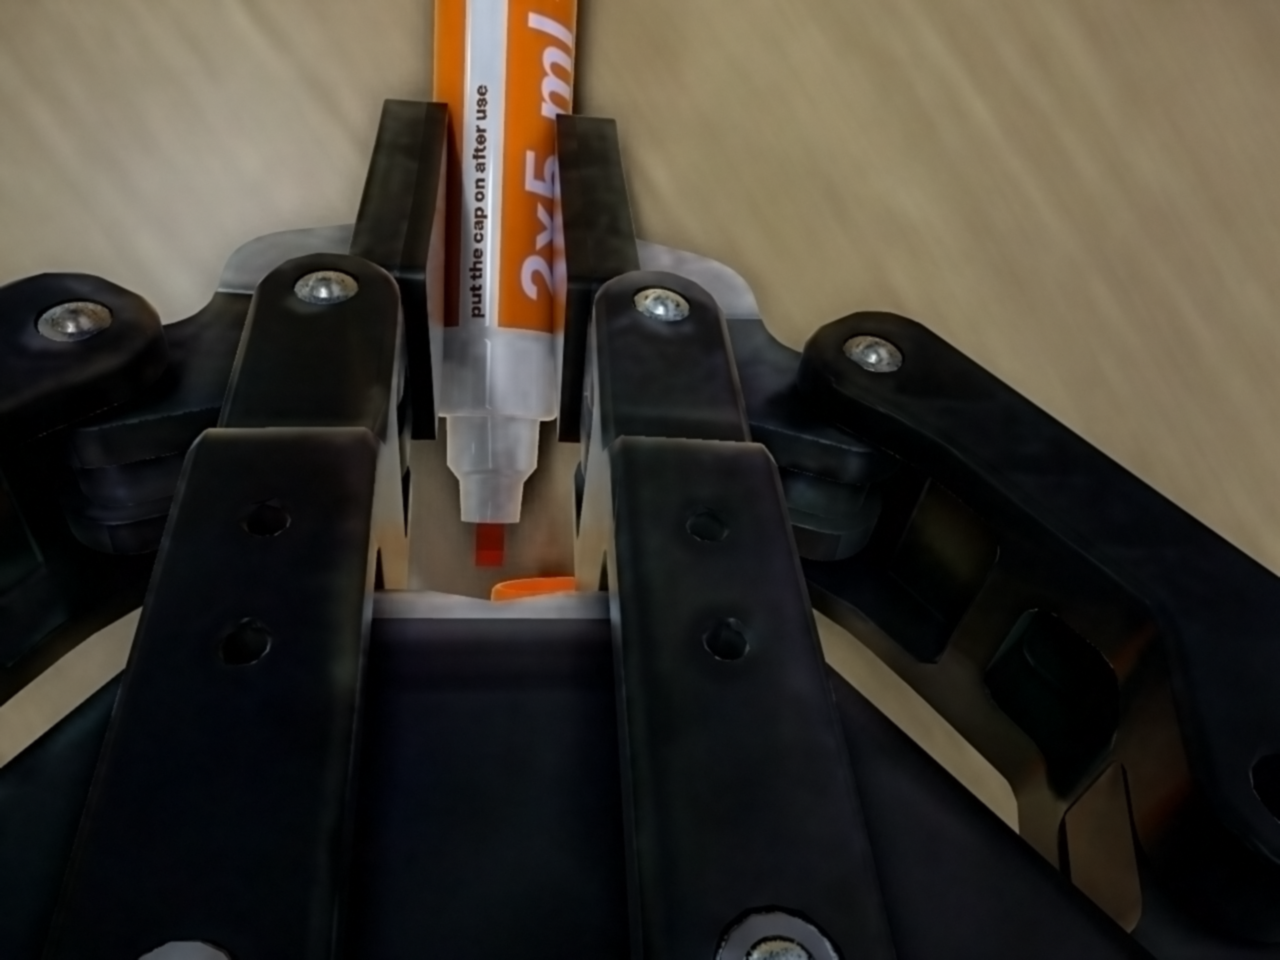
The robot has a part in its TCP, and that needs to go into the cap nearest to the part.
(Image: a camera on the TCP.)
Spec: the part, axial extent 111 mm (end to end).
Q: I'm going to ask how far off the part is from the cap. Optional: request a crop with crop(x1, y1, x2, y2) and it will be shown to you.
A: crop(340, 340, 730, 730)
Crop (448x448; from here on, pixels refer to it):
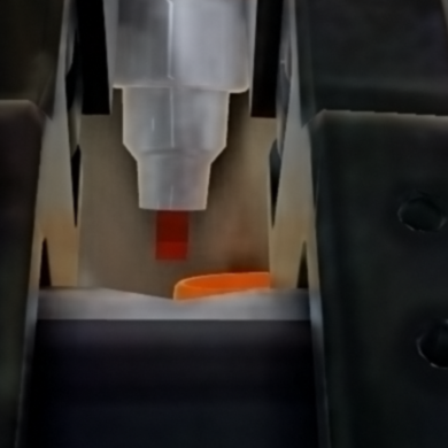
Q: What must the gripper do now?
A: Tilt the part's rear end 3° to the left, pivoting on its leading end. Shift the part 7.9 mm to the right. Then push it straight in.
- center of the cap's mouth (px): [242, 280]
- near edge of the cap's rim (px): [244, 288]
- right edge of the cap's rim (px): [300, 278]
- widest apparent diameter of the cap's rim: 116 px
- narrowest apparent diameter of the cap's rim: 15 px
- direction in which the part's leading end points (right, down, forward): [-0.04, 1.00, 0.02]
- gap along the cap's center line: 2.3 mm
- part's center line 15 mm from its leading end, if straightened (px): [168, 126]
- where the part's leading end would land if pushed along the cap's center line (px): [171, 281]
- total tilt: 3°
